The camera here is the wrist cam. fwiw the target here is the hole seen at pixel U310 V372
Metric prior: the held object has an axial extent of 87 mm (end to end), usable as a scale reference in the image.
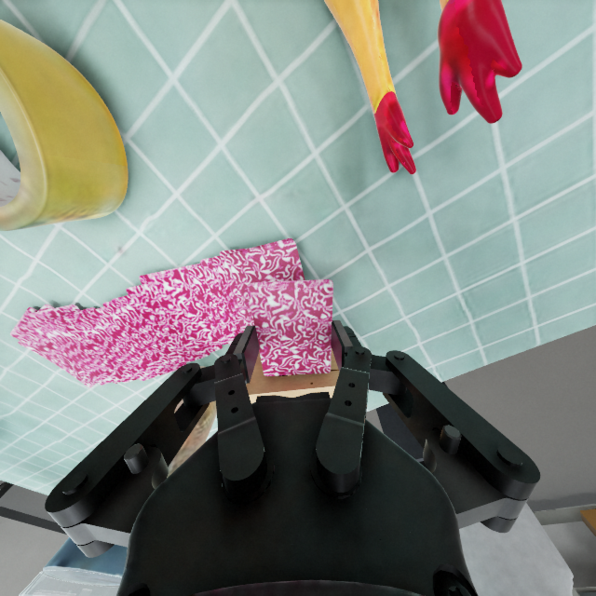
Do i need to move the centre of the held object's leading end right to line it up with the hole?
Yes

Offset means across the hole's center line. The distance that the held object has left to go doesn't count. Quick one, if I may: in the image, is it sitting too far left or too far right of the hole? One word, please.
left

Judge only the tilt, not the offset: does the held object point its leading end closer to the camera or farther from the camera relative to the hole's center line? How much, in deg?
0 degrees

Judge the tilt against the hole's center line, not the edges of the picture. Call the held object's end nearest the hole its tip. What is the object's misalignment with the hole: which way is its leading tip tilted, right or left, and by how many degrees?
Left, 4 degrees

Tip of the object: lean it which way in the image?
Right

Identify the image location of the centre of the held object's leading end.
(297, 374)

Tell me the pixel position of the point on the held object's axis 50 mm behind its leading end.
(293, 326)

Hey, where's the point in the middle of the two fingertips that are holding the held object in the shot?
(294, 335)

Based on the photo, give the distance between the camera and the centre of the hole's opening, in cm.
18.5 cm

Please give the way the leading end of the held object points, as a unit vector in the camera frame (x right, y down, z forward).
[0.06, 0.88, 0.47]

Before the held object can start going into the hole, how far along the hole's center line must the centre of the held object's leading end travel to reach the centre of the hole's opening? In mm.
3.0 mm

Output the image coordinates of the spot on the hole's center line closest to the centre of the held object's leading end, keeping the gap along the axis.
(310, 369)

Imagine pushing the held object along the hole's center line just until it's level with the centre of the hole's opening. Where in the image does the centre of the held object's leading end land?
(297, 377)

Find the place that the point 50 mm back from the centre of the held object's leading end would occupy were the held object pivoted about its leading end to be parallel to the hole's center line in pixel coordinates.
(288, 327)
